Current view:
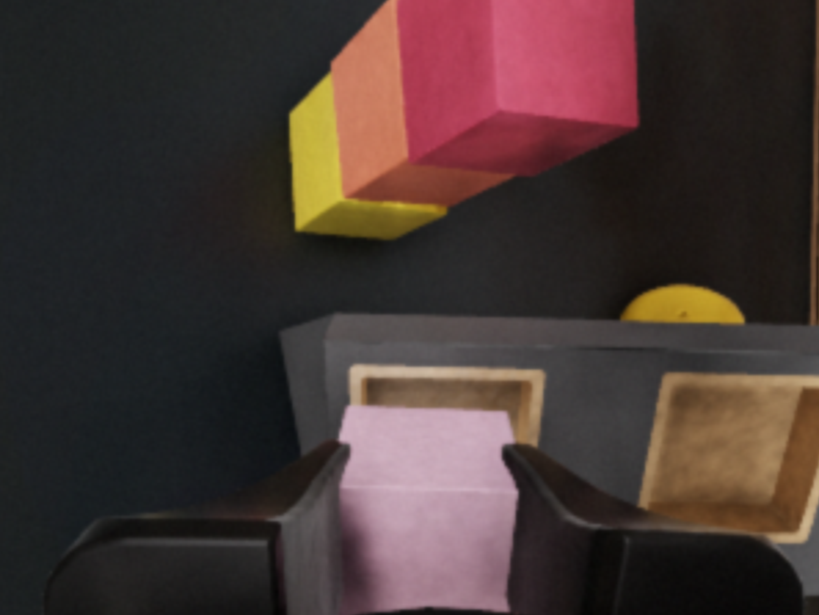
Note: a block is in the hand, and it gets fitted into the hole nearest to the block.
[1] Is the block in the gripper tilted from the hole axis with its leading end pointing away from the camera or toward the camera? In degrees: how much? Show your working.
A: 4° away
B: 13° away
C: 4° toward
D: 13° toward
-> Leading end at (423, 476)
30 mm back along its center line: (424, 558)
If it were straight, that would be at (423, 548)
The difference has a component of 10.3 px away from the camera
At about 4.49 px/mm, that's 10.3 / 4.49 = 2.3 mm
Its back end leans asin(2.3 / 30) = 4° that way, so its leading end points toward the camera
Answer: C

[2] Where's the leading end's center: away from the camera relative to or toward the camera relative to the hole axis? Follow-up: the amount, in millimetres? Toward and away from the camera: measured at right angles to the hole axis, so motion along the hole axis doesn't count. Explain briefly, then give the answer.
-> Leading end at (423, 476), hole at (443, 456)
Gap along the axis ≈ 7.3 mm
Pushed straight in, it lands at (423, 462)
Its miss has a component of 5.6 px away from the camera
Scale that way ≈ 3.83 px/mm
Offset = 5.6 / 3.83 = 1.5 mm
Answer: away, 1.5 mm

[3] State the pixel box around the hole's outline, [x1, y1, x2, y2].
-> [359, 376, 532, 528]

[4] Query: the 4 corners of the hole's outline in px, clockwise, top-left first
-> (359, 376), (532, 380), (518, 528), (362, 525)

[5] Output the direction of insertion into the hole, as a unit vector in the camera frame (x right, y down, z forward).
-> [-0.01, -0.43, 0.90]

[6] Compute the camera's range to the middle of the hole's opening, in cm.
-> 16.3 cm

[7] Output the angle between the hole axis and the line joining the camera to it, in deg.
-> 25°

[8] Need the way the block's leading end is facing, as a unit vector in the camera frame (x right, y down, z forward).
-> [-0.01, -0.50, 0.87]

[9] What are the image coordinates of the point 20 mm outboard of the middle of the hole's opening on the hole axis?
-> (445, 497)

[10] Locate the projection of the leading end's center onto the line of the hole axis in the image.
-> (444, 470)

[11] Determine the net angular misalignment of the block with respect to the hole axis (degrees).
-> 4°
